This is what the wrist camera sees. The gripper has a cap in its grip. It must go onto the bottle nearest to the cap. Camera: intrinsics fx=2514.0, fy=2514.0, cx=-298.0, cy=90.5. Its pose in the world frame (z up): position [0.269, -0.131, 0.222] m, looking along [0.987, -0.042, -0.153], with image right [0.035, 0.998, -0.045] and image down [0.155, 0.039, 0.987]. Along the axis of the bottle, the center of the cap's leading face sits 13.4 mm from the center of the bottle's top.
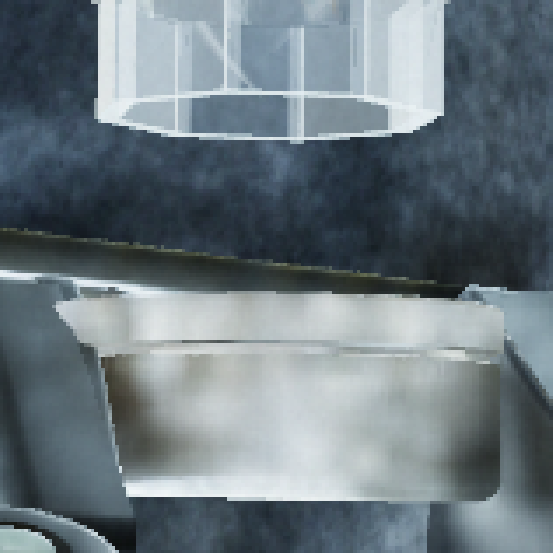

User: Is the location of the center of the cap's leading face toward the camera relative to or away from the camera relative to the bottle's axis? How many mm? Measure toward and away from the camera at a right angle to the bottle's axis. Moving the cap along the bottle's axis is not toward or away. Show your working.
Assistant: Leading end at (270, 308), bottle at (265, 116)
Gap along the axis ≈ 13.4 mm
Pushed straight on, it lands at (273, 101)
Its miss has a component of 15.7 px toward the camera
Scale that way ≈ 2.31 px/mm
Offset = 15.7 / 2.31 = 6.8 mm
Answer: Toward, 6.8 mm
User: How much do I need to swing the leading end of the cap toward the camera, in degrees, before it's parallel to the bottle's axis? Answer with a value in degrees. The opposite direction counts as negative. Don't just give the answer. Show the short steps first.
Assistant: If it were straight, the cap would be seen about 86° from end-on
It's seen about 86° from end-on
Its tail end leans 86 - 86 = 0°
Answer: 0
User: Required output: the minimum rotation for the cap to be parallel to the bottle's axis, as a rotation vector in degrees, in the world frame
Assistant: [1, 0, 0]
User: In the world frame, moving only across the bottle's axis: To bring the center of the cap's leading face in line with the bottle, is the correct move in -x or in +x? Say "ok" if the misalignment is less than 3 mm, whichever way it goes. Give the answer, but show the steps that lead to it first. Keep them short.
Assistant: Move right ≈ -0.4 mm, along [-0.18, 0.98, 0.00]
Move away from the camera ≈ 6.8 mm, along [0.98, 0.18, 0.00]
x: -0.4 × -0.18 + 6.8 × 0.98 = 6.7 mm
Answer: +x
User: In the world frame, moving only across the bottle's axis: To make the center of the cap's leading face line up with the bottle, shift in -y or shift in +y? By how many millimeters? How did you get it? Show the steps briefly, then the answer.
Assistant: Move right ≈ -0.4 mm, along [-0.18, 0.98, 0.00]
Move away from the camera ≈ 6.8 mm, along [0.98, 0.18, 0.00]
y: -0.4 × 0.98 + 6.8 × 0.18 = 0.8 mm
Answer: +y, 0.8 mm
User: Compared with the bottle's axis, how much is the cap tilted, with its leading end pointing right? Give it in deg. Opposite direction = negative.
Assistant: -1
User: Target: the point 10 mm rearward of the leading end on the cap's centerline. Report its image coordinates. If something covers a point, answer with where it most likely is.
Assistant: (272, 466)
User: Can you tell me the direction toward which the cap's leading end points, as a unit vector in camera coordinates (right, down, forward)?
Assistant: [0.02, -0.99, 0.15]
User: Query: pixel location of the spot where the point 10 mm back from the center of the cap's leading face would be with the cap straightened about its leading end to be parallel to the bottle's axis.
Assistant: (269, 466)
